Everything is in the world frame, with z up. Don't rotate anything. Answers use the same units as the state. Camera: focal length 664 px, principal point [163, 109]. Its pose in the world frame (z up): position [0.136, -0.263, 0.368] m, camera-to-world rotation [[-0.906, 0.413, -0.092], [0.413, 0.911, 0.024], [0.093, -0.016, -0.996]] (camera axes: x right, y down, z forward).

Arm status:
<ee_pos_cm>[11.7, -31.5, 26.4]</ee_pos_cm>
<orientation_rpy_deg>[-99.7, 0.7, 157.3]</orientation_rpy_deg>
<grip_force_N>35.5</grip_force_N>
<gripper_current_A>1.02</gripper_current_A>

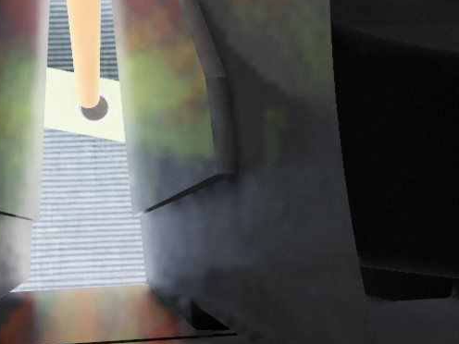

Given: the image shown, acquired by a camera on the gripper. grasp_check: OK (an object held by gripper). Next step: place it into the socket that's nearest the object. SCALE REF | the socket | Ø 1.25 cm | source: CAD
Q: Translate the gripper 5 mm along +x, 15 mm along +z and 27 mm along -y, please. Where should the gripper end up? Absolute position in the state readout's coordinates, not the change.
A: [12.2, -34.2, 27.9]
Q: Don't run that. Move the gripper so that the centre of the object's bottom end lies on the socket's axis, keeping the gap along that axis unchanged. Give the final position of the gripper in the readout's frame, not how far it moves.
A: [11.6, -31.2, 26.4]
